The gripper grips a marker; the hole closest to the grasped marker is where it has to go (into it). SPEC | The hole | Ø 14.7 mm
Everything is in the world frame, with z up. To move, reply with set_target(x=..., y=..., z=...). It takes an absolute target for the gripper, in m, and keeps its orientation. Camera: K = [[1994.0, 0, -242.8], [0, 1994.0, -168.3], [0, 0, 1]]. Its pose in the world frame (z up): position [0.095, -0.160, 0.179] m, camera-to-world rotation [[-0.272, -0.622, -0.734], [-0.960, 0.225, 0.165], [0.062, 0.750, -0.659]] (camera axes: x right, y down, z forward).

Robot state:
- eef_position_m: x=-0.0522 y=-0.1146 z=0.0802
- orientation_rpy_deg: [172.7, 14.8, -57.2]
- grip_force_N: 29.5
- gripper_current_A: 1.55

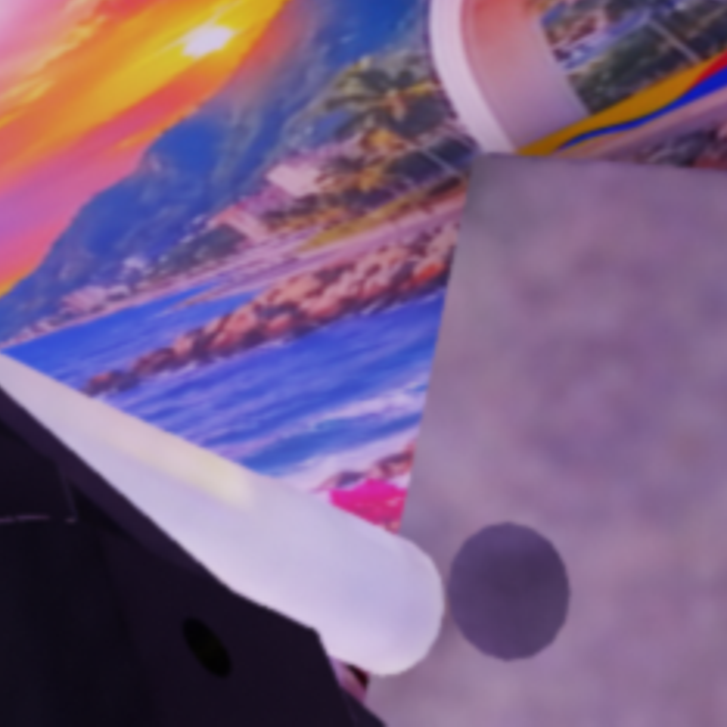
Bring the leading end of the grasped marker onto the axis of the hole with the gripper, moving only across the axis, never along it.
set_target(x=-0.0509, y=-0.1169, z=0.0742)
